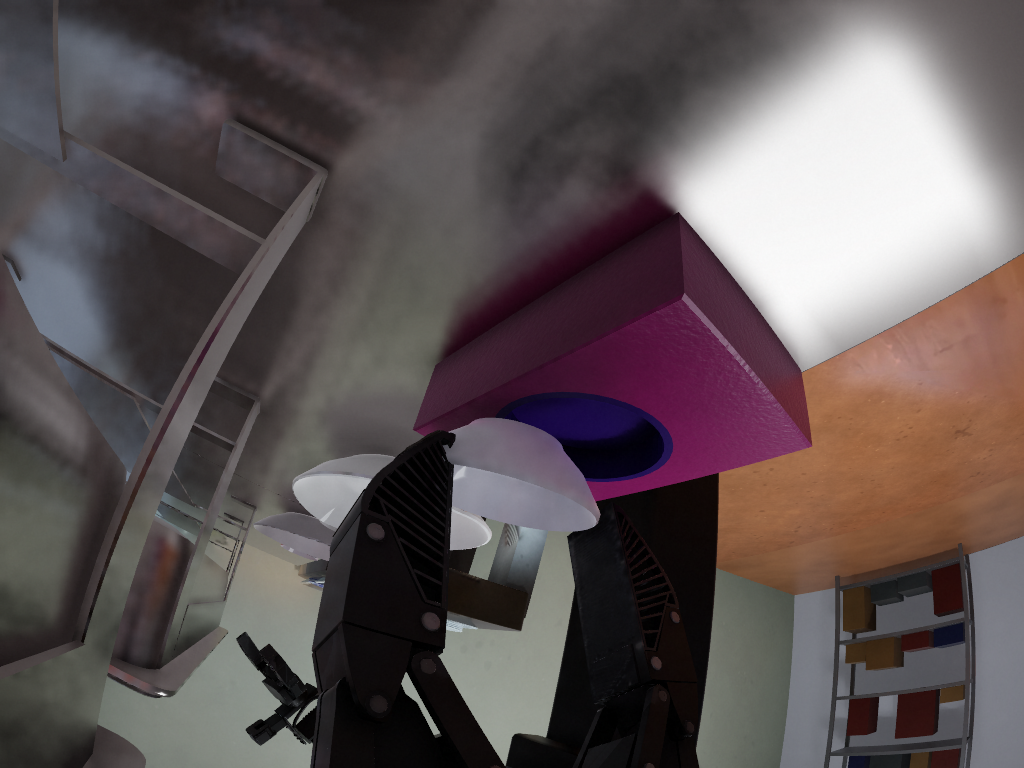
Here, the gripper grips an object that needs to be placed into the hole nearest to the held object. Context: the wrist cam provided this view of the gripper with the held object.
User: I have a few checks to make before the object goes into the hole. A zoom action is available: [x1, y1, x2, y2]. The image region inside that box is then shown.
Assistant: [210, 170, 720, 680]
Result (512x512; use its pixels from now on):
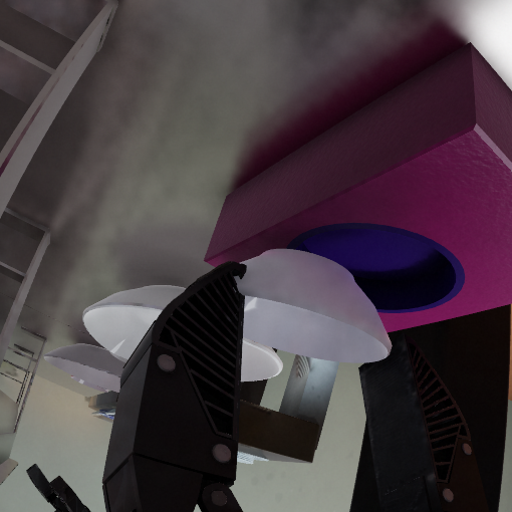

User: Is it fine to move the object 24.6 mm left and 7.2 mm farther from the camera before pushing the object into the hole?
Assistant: No. That move goes the wrong way. Tilt the object's tail end 3° right and 6° closer to the camera, pivoting on its leading end. Shift the object 24.6 mm right and 7.2 mm farther from the camera. Then guide it straight in.
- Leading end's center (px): (306, 271)
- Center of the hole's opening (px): (373, 275)
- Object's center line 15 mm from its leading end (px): (296, 309)
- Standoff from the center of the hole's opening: 7.2 mm
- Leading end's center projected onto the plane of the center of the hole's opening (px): (310, 254)
